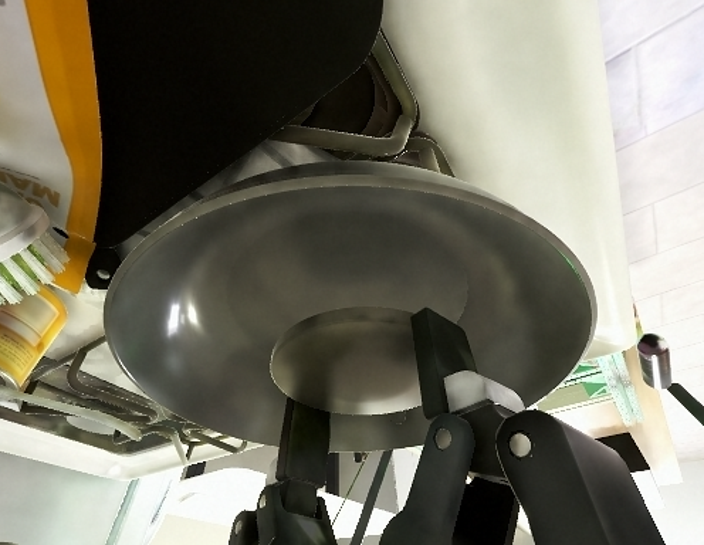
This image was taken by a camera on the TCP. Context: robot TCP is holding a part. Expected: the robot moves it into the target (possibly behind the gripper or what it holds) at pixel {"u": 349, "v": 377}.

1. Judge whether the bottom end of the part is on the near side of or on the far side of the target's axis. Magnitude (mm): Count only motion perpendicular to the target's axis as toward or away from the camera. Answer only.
Near side, 17 mm

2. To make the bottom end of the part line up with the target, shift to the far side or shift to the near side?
Far side

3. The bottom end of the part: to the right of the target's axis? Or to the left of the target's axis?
Right

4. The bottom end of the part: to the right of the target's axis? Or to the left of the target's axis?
Right

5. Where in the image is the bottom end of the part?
(363, 363)

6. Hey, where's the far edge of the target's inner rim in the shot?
(353, 451)

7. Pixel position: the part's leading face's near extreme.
(363, 304)

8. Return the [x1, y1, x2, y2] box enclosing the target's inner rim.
[113, 186, 586, 451]

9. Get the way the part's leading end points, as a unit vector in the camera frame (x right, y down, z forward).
[0.01, -0.70, 0.71]

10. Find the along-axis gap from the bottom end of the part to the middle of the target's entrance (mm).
3 mm

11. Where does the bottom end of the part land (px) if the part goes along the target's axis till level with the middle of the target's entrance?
(363, 357)

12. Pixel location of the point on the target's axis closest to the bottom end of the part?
(349, 382)
